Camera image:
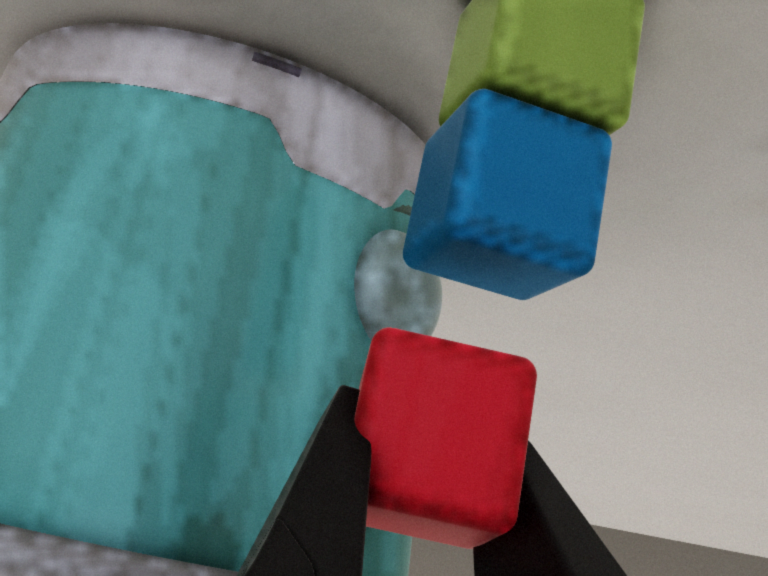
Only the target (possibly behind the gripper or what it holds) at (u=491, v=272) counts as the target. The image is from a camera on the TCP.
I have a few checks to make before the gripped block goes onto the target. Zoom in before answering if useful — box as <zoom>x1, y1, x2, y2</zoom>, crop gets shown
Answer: <zoom>260, 116, 720, 576</zoom>
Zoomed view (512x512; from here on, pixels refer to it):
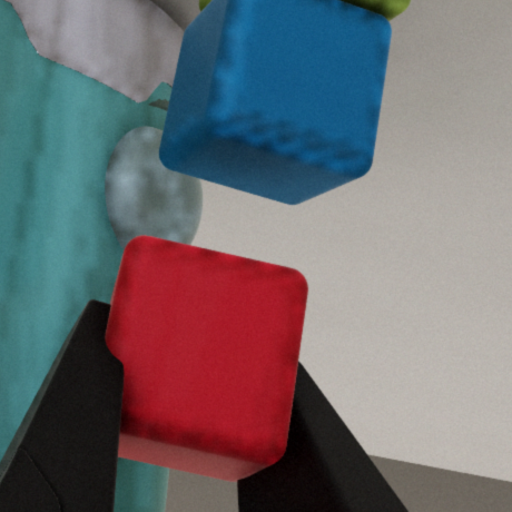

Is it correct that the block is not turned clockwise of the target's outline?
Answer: Yes

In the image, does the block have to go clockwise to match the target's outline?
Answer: Yes.

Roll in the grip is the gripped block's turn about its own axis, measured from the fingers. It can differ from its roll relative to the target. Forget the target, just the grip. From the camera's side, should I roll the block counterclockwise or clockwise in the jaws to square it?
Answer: clockwise

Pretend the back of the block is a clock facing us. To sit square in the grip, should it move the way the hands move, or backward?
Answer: It should move the way the hands move, 14°.

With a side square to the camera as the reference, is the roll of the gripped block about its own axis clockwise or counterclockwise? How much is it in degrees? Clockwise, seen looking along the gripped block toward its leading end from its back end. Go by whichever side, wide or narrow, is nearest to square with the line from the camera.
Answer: clockwise, 6°

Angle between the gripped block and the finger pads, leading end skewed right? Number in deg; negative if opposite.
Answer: 0

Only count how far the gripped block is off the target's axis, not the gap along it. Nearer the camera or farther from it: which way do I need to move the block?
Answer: Farther from it.

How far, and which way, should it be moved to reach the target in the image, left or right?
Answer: 4.6 mm right

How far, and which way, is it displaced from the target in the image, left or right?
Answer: 4.6 mm left

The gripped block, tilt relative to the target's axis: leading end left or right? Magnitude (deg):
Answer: 0°

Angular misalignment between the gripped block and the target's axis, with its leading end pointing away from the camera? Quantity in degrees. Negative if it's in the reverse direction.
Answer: 7
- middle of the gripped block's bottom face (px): [206, 275]
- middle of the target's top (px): [257, 173]
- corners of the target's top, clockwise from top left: [155, 169], [210, 129], [371, 179], [296, 210]
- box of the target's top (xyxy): [155, 129, 371, 210]
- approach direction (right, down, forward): [0.20, -0.94, 0.27]
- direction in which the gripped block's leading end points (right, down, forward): [0.20, -0.90, 0.38]
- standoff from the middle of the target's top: 1.80 cm
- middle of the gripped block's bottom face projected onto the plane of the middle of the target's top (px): [228, 158]
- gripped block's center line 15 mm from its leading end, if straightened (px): [187, 379]
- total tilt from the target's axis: 7°
